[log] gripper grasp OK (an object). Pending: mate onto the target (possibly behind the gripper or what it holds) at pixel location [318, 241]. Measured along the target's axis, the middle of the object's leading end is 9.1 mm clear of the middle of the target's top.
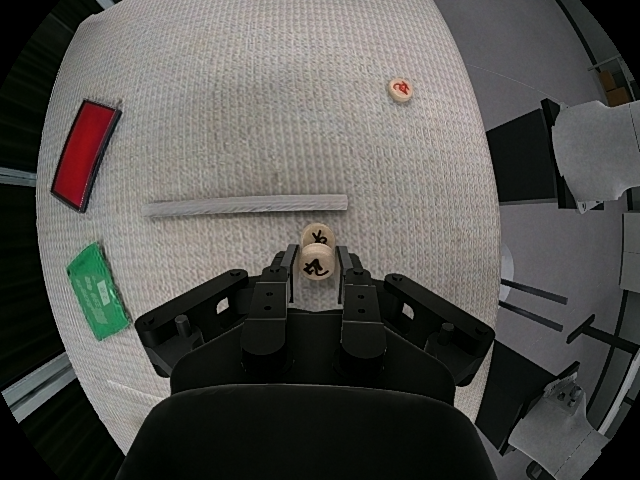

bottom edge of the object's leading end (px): (317, 270)
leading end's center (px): (317, 256)
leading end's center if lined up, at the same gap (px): (319, 242)
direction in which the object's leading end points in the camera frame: [0.00, -0.53, 0.85]
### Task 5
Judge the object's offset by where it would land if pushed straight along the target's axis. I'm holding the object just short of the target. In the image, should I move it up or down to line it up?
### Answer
up
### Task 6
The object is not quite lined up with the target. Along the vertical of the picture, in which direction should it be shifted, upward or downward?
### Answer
Upward
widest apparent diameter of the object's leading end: 35 px
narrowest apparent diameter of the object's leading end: 28 px
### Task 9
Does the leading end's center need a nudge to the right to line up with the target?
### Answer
yes
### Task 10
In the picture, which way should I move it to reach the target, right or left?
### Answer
right
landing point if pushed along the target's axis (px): (316, 255)
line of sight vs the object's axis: 36 degrees
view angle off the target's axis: 6 degrees
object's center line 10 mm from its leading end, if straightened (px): (318, 259)
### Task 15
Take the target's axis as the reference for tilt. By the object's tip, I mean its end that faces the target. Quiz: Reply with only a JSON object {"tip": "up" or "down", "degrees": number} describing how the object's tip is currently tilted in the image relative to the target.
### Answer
{"tip": "up", "degrees": 28}
